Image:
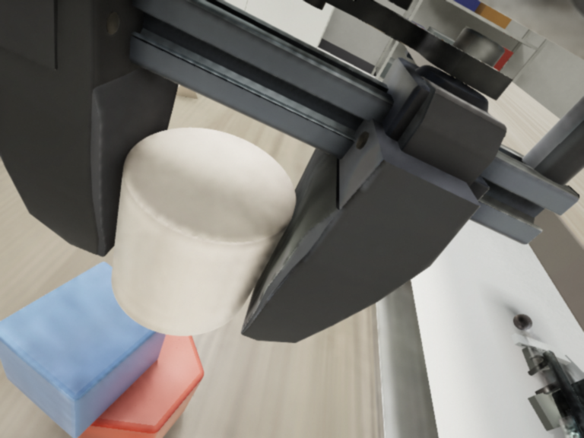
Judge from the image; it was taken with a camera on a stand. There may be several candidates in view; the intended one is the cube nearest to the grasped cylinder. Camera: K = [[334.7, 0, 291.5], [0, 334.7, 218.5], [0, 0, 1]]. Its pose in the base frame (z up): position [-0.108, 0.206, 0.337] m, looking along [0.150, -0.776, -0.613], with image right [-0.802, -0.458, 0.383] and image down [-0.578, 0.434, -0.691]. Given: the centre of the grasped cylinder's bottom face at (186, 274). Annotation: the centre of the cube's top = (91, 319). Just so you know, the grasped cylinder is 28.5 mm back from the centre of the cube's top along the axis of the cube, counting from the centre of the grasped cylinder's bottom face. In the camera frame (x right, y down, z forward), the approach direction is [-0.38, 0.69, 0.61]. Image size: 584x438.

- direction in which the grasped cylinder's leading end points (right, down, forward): [-0.39, 0.68, 0.62]
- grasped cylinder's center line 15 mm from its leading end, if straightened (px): (200, 229)
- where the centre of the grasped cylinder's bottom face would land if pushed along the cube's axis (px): (166, 335)

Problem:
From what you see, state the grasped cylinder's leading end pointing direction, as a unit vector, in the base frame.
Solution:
[0.01, -0.01, -1.00]

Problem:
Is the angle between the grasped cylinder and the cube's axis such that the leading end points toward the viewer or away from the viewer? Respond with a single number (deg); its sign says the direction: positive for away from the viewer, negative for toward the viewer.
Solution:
1

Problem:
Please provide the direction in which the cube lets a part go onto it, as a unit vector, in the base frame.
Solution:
[0.00, 0.00, -1.00]

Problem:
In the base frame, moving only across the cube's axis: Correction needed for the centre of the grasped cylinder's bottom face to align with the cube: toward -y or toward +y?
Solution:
+y

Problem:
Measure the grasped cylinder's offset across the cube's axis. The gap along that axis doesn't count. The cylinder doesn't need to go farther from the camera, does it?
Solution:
Yes, it does.

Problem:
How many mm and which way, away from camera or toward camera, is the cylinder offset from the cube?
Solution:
3.7 mm toward the camera.
